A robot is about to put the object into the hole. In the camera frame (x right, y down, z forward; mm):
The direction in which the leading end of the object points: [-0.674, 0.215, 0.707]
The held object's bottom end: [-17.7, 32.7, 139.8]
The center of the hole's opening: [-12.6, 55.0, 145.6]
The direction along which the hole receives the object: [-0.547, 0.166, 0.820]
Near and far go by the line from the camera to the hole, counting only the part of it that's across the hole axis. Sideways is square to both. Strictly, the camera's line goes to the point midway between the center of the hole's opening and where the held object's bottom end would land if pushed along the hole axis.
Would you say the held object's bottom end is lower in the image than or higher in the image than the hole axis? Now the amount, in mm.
higher, 18.2 mm

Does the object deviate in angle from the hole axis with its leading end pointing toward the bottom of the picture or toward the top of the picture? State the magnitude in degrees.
down, 6 degrees

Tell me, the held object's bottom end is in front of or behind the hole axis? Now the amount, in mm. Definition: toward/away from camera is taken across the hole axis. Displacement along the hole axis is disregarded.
in front, 13.9 mm

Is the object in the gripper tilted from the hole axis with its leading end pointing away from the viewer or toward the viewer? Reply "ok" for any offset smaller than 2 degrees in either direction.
toward
